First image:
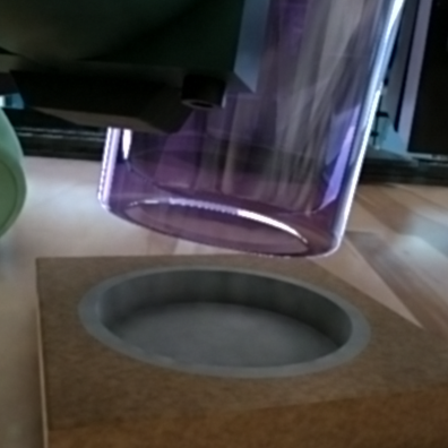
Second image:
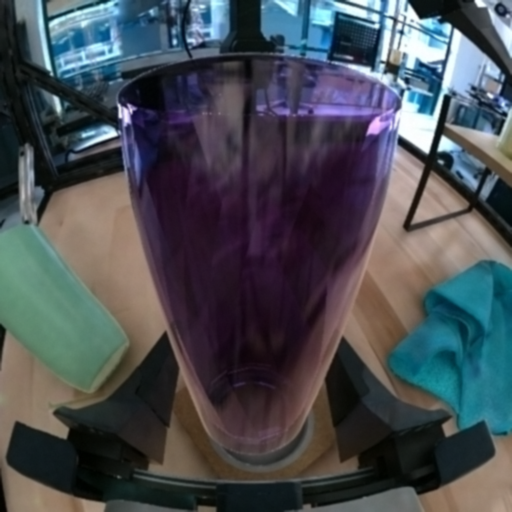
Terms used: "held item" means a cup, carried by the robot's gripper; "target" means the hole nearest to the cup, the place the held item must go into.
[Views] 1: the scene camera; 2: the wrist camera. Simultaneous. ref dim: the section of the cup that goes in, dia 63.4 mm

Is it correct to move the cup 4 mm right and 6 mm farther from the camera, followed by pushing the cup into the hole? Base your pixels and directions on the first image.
Not yet. That move goes the wrong way. Swing the cup's tail end 7 degrees left and 24 degrees closer to the camera, pivoting on its bottom. Shift the cup 4 mm right and 6 mm closer to the camera. Then push it straight in.
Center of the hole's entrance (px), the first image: [223, 308]
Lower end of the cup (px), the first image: [216, 230]
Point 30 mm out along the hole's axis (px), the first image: [233, 191]
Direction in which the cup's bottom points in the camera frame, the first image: [-0.20, 0.97, -0.13]
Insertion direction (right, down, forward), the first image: [-0.07, 0.96, 0.28]
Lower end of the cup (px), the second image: [252, 410]
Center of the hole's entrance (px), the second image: [260, 421]
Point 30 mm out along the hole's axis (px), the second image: [262, 416]
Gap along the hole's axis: 19 mm
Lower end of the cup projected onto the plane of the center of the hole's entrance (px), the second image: [252, 414]
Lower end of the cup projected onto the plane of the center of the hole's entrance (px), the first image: [210, 298]

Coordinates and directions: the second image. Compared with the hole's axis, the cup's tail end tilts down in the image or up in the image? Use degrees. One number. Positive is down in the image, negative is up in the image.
-25
